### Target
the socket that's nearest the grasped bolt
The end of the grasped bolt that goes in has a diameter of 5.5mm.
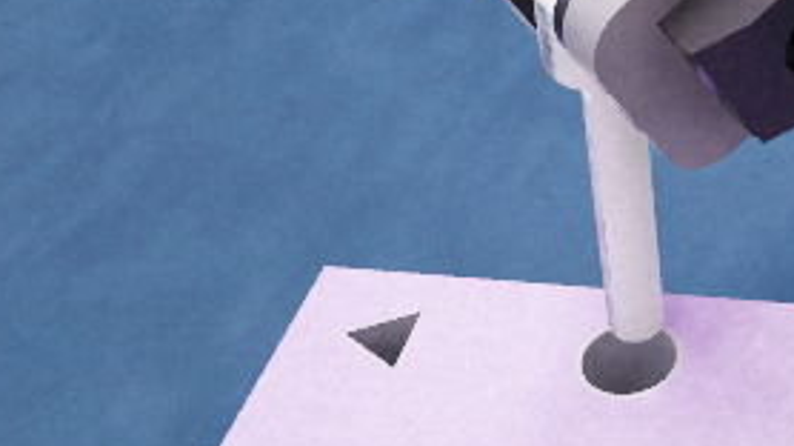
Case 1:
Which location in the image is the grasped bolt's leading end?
[636, 323]
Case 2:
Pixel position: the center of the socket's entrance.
[629, 358]
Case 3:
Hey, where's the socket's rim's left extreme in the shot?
[580, 368]
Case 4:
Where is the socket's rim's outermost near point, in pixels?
[635, 393]
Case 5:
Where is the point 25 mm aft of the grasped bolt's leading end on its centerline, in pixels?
[616, 131]
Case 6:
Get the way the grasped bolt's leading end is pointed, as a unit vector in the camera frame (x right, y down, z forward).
[0.04, 0.79, 0.61]
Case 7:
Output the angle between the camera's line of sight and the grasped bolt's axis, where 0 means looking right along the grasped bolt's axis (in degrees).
44 degrees
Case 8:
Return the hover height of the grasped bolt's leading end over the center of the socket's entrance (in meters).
0.0009 m
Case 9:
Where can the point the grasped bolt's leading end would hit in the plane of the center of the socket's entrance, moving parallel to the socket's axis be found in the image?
[637, 329]
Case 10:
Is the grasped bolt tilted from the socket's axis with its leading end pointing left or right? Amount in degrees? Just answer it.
Left, 3 degrees
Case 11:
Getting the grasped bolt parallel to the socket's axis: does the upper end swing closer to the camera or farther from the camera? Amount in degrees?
Farther, 2 degrees
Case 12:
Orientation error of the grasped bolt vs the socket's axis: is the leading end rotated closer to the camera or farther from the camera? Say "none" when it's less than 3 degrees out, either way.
none
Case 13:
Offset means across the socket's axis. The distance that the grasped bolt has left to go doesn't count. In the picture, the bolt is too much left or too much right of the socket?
Too much right
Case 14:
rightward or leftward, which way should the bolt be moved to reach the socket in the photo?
leftward
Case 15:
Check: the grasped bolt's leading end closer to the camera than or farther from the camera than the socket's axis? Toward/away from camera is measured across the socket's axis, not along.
Farther
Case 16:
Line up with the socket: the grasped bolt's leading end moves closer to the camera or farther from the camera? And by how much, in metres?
Closer, 0.0037 m
